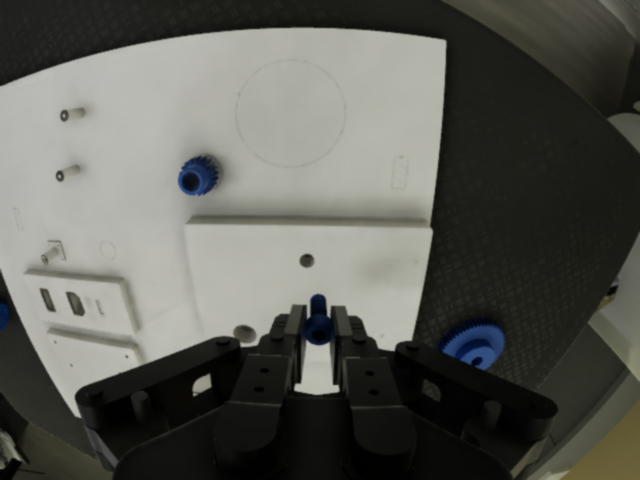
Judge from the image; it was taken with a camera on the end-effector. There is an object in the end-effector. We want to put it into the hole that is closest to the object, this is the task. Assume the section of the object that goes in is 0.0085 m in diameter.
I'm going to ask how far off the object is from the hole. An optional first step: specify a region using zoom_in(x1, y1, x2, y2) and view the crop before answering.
zoom_in(250, 240, 360, 350)
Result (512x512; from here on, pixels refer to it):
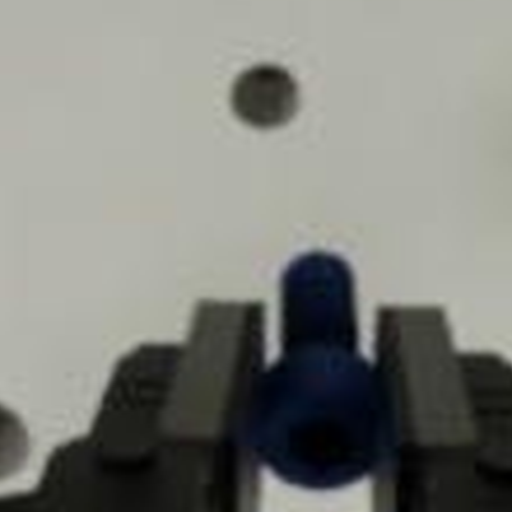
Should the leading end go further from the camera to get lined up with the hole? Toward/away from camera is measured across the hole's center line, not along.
No
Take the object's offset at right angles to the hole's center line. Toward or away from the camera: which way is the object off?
Away from the camera
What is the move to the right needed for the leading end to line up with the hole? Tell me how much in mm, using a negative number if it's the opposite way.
-6.8
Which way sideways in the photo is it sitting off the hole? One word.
right
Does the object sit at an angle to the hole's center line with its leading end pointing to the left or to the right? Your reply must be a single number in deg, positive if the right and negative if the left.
-1
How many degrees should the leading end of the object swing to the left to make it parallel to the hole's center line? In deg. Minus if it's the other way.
-1
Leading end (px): (317,279)
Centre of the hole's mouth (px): (265,98)
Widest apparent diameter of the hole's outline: 70 px
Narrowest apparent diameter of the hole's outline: 62 px
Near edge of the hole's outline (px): (266,66)
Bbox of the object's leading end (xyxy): [280, 248, 354, 309]
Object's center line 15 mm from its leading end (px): (319,359)
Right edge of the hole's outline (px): (301,99)
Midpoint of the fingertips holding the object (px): (318,418)
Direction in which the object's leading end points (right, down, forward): [-0.02, -0.40, 0.91]
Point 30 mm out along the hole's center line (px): (258,222)
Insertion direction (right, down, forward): [-0.01, -0.40, 0.92]
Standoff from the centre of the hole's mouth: 32.0 mm
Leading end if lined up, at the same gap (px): (257,231)
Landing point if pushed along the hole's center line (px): (317,141)
